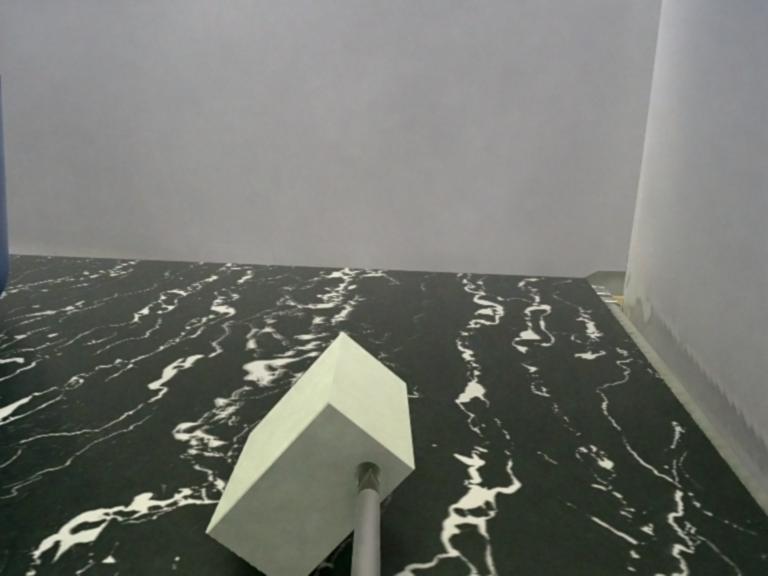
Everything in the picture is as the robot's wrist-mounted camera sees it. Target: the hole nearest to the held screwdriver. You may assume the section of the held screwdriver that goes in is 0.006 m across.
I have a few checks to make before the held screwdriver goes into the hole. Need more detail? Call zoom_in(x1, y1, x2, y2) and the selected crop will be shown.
zoom_in(310, 430, 410, 530)
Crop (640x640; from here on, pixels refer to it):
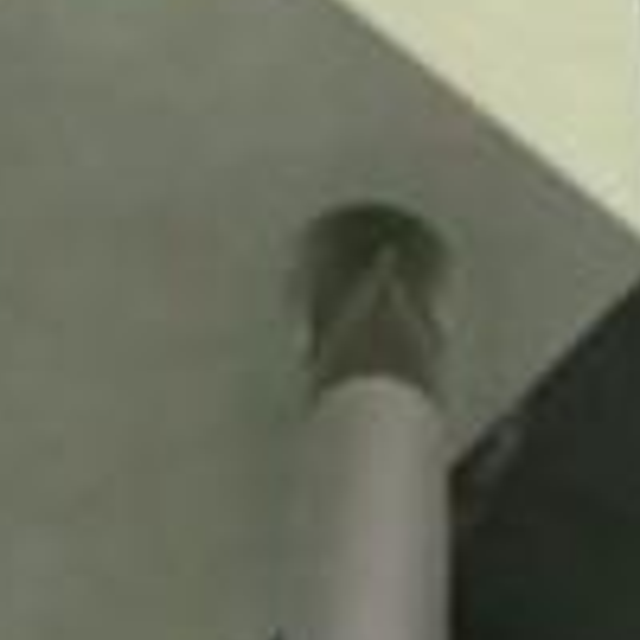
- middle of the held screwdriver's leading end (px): (379, 263)
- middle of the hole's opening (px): (367, 285)
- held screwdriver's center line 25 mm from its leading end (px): (369, 566)
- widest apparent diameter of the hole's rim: 186 px
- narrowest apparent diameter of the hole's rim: 163 px
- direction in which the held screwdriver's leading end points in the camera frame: [-0.01, -0.13, 0.99]
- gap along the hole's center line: 2 mm
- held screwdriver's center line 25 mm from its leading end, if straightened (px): (365, 637)
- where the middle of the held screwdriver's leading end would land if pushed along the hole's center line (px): (380, 240)
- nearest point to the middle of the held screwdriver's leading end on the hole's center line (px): (366, 308)

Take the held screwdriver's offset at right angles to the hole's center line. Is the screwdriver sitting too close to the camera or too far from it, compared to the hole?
Too close

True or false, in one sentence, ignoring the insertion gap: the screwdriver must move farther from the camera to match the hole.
True, it must move farther from the camera.

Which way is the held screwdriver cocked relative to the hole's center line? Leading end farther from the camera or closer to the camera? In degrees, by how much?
farther, 7°

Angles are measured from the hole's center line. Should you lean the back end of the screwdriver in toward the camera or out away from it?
away
